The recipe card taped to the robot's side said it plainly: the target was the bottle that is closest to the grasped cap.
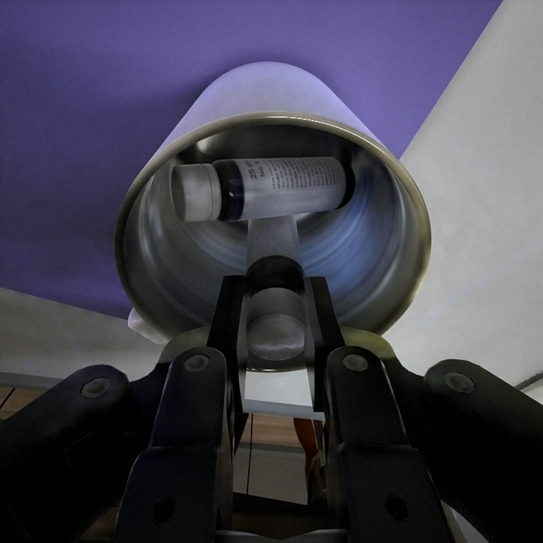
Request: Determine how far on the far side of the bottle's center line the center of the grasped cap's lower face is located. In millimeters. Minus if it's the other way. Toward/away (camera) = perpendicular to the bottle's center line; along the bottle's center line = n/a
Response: -1.5
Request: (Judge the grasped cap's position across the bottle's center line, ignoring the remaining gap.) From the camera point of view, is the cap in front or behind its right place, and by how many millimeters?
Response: In front, 1.5 mm
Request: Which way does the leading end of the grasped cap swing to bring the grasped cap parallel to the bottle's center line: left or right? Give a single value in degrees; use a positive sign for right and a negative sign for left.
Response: -1
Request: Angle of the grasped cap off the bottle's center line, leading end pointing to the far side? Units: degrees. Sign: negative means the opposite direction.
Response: 3
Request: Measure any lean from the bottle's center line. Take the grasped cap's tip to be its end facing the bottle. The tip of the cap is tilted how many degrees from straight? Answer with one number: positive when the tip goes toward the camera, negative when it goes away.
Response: -3°
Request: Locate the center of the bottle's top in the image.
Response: (276, 303)
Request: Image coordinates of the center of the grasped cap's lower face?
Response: (276, 311)
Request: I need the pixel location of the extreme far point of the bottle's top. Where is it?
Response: (277, 319)
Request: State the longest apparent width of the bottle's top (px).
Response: 43
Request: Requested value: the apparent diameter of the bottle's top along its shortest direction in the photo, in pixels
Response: 32
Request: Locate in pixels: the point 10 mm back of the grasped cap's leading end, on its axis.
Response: (276, 331)
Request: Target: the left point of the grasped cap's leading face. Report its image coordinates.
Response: (245, 312)
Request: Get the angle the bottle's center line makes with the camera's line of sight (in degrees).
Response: 43
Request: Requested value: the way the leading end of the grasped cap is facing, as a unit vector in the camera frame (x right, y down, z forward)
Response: [0.00, -0.56, 0.83]
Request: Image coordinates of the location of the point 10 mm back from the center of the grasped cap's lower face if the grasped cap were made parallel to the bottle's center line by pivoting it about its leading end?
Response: (277, 332)
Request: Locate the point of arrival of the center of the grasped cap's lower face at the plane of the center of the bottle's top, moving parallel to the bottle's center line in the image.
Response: (275, 300)
